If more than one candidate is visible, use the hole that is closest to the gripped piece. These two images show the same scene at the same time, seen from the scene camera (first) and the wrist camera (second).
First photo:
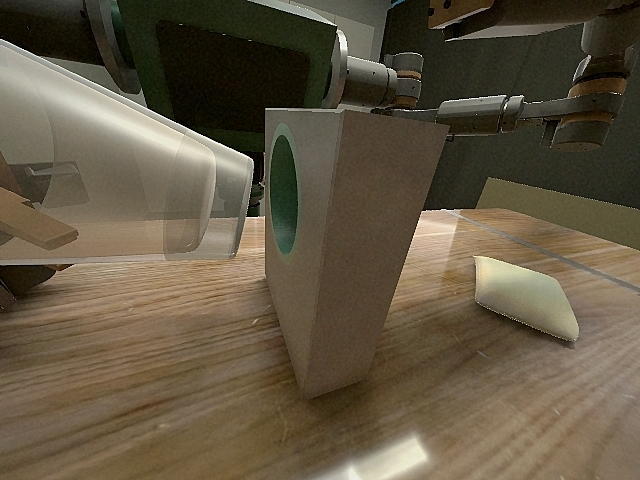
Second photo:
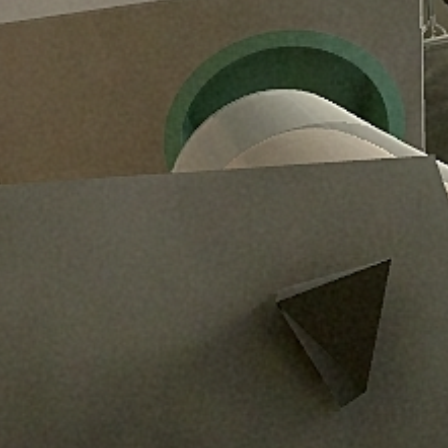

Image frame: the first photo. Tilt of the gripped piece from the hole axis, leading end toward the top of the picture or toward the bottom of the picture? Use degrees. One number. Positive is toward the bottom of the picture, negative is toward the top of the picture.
14.1
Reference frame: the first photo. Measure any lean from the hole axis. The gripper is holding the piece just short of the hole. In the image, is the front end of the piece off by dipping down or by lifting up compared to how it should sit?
down
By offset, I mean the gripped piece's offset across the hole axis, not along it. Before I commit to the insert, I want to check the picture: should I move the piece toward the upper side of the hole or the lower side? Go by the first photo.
Move it toward the upper side in the picture.
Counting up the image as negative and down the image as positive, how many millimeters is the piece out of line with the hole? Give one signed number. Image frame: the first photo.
+6.8 mm
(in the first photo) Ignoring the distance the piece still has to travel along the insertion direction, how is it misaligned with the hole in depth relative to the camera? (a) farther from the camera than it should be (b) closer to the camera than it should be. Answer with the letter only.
a
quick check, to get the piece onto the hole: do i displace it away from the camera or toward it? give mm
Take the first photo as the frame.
toward the camera, 5.2 mm
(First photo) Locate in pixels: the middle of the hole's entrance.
[280, 197]
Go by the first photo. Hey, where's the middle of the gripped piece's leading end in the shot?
[243, 209]
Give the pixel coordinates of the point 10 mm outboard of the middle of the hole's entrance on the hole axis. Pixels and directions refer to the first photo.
[263, 197]
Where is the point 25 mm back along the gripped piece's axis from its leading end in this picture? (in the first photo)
[196, 199]
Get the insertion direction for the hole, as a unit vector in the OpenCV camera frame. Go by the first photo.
[0.92, -0.08, 0.37]
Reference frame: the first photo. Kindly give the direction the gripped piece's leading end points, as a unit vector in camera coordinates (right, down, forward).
[0.91, 0.17, 0.39]
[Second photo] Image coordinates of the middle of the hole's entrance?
[286, 140]
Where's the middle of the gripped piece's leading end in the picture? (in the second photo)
[268, 182]
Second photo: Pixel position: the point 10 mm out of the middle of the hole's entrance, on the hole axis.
[290, 159]
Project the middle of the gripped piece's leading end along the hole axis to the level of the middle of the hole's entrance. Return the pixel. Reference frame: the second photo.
[261, 137]
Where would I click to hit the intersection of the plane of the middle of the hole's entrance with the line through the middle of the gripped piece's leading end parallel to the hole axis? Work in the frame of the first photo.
[279, 209]
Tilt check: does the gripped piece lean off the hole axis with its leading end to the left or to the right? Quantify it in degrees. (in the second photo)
13.2 deg left
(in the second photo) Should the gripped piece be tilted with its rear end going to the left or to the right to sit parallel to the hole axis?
left
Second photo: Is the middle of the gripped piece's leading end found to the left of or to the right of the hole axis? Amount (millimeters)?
8.0 mm left
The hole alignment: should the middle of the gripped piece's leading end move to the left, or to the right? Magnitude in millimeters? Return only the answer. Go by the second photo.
8.0 mm right
